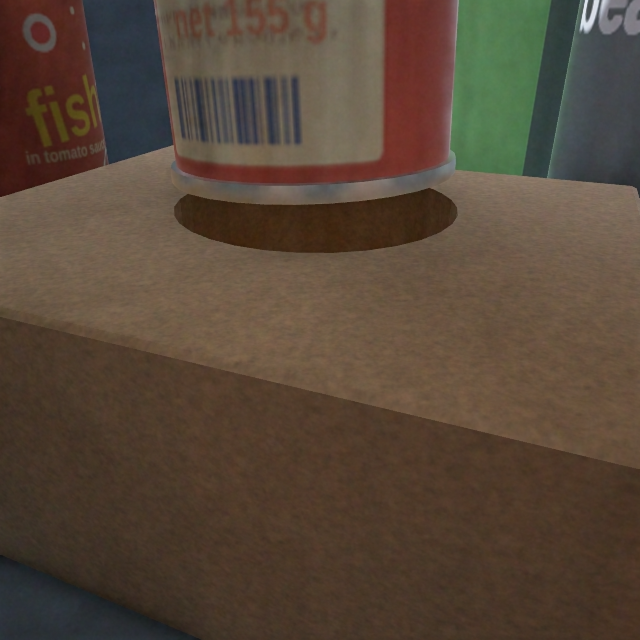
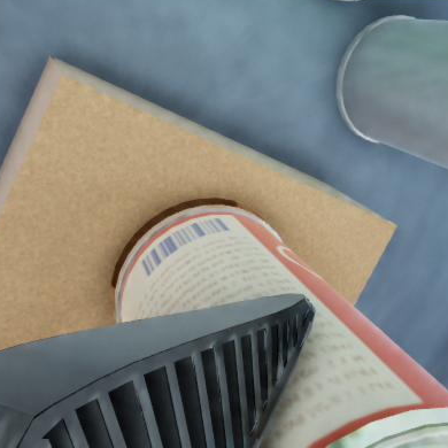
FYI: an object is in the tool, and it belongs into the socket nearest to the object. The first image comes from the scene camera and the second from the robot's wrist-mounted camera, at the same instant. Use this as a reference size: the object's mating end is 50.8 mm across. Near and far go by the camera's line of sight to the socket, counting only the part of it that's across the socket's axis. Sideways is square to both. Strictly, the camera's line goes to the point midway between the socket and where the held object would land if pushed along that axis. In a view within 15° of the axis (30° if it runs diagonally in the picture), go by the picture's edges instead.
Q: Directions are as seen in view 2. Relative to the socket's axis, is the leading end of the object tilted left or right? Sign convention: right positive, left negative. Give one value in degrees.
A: 1
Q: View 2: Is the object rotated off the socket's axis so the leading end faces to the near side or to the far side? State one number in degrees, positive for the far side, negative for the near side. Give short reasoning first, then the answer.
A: Leading end at (206, 290)
50 mm back along its center line: (278, 406)
If it were straight, that would be at (286, 413)
The difference has a component of 10.3 px to the near side
At about 3.65 px/mm, that's 10.3 / 3.65 = 2.8 mm
Its back end leans asin(2.8 / 50) = 3° that way, so its leading end points to the far side
So: 3
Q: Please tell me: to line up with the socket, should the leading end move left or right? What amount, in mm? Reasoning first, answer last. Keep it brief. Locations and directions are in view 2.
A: Leading end at (206, 290), socket at (201, 282)
Gap along the axis ≈ 5.8 mm
Pushed straight in, it lands at (199, 281)
Its miss has a component of 0.2 px left
Scale that way ≈ 3.48 px/mm
Offset = 0.2 / 3.48 = 0.1 mm
So: Right, 0.1 mm
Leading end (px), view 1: (313, 171)
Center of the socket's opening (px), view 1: (315, 203)
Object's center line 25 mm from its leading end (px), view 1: (307, 18)
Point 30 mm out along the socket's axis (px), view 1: (316, 23)
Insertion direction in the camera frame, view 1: [-0.01, 0.89, 0.46]
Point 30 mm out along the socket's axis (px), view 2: (239, 341)
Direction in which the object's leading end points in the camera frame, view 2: [-0.32, -0.25, 0.92]
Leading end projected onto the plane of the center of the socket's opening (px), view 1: (313, 202)
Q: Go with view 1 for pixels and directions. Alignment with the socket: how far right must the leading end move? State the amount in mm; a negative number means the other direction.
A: 0.5
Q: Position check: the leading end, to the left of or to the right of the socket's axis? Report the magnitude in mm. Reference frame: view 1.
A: Left, 0.5 mm
